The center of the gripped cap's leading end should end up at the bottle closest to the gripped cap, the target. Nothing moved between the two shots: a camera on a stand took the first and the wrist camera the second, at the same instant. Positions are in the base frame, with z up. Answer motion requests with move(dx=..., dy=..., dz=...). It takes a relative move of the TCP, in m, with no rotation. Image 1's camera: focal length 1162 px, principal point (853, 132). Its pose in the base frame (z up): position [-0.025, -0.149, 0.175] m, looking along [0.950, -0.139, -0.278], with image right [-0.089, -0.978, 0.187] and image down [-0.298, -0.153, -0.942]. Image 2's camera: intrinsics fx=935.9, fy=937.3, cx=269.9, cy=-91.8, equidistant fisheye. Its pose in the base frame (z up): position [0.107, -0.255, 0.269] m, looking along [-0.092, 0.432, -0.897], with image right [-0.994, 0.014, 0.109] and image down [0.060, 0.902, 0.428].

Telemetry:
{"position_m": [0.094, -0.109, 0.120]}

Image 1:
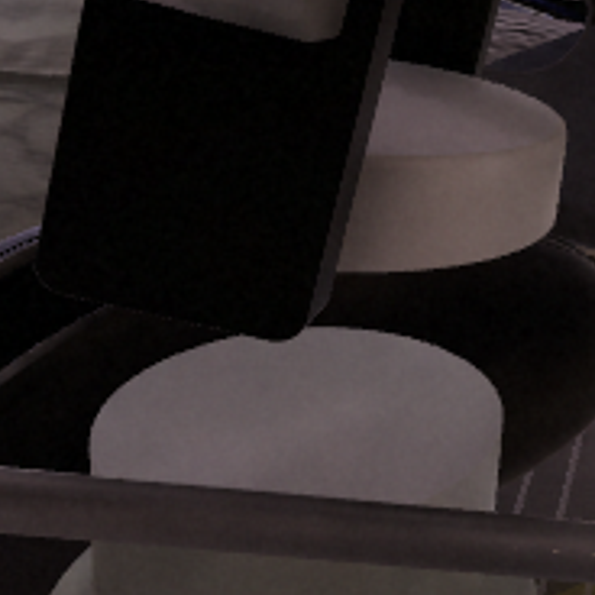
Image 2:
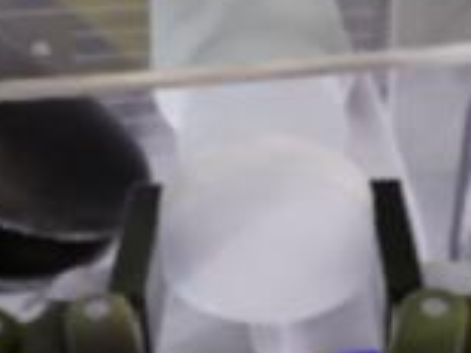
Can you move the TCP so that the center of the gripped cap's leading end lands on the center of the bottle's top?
move(dx=-0.002, dy=0.000, dz=-0.025)
